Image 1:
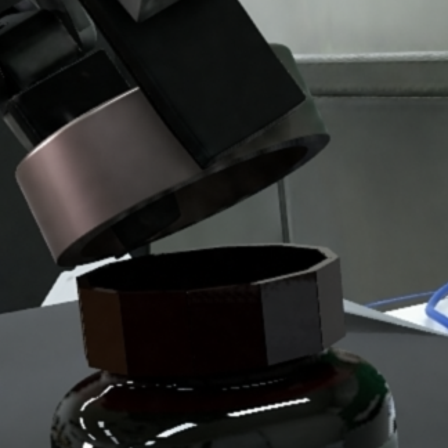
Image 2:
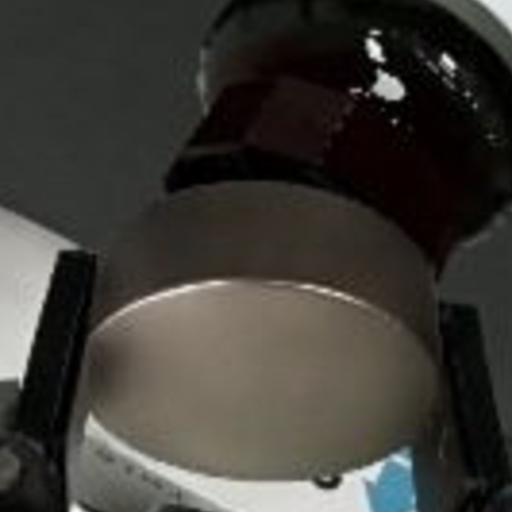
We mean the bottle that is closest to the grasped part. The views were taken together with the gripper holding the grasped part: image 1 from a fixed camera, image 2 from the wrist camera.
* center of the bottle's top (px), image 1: (206, 266)
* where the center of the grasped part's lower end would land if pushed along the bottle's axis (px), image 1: (201, 267)
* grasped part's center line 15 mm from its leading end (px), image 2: (258, 381)
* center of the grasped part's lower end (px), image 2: (262, 301)
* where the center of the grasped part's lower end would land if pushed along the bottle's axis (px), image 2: (295, 244)

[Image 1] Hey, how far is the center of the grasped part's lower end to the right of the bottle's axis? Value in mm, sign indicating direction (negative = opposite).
-1.0

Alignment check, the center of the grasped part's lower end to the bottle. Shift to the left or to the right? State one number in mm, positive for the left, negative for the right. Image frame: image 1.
-1.0
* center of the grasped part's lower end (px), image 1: (194, 202)
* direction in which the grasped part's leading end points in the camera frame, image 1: [0.42, 0.90, -0.06]

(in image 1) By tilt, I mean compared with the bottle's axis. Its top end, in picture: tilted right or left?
left

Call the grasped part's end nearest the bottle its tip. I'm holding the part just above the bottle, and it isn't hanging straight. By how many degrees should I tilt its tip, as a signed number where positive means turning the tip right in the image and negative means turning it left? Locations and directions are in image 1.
-19°
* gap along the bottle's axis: 11.9 mm

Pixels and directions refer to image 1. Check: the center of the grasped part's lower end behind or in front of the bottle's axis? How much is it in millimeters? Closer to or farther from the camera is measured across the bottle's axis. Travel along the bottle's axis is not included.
behind, 0.1 mm
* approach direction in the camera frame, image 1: [0.09, 0.97, 0.21]
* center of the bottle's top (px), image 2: (291, 245)
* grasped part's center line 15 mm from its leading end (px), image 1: (159, 128)
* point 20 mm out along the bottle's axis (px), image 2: (236, 344)

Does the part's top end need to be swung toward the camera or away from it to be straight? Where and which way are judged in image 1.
The top end needs to be swung toward the camera.
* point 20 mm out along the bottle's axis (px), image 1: (195, 157)

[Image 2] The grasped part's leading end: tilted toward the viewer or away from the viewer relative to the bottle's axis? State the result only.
away

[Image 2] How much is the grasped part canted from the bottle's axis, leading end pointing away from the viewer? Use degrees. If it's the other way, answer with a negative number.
15
